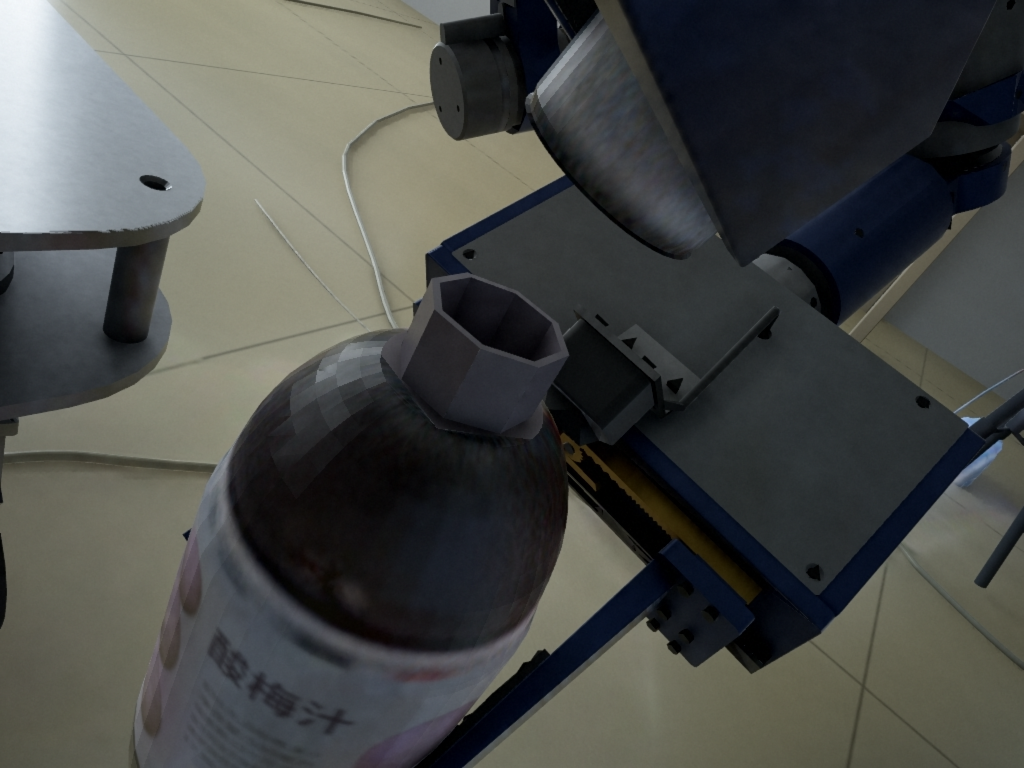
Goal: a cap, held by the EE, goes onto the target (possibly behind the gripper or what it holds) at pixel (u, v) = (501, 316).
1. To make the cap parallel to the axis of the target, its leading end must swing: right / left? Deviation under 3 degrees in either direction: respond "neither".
Right
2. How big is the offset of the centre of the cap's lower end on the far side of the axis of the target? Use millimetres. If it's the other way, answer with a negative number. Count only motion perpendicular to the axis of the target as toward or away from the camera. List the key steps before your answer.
Leading end at (613, 174), target at (501, 316)
Gap along the axis ≈ 30.6 mm
Pushed straight on, it lands at (517, 341)
Its miss has a component of 13.8 px toward the camera
Scale that way ≈ 2.68 px/mm
Offset = 13.8 / 2.68 = 5.1 mm
Final answer: -5.1
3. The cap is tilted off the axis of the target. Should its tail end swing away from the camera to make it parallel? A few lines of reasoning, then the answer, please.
If it were straight, the cap would be seen about 78° from end-on
It's seen about 75° from end-on
Its tail end leans 78 - 75 = 3° toward the camera, so its leading end points away from the camera
Final answer: Yes
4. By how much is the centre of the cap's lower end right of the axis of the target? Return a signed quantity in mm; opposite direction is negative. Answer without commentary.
4.4
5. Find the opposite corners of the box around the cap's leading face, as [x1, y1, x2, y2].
[525, 92, 691, 259]
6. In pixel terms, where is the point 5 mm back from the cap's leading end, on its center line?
(638, 147)
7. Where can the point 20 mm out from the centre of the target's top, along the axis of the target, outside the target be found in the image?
(556, 214)
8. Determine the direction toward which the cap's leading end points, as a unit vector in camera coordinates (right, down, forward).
[-0.62, 0.58, 0.54]
